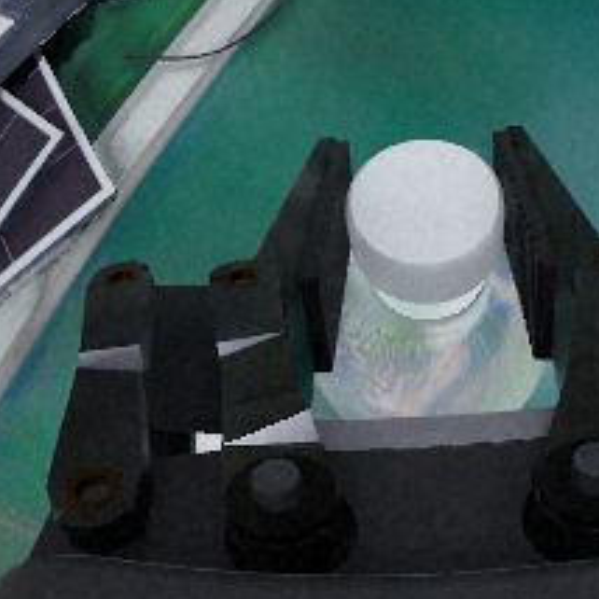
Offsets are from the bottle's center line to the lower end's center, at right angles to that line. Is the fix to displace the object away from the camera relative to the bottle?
No

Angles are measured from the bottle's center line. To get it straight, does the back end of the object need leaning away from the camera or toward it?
Toward the camera

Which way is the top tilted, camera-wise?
Away from the camera.
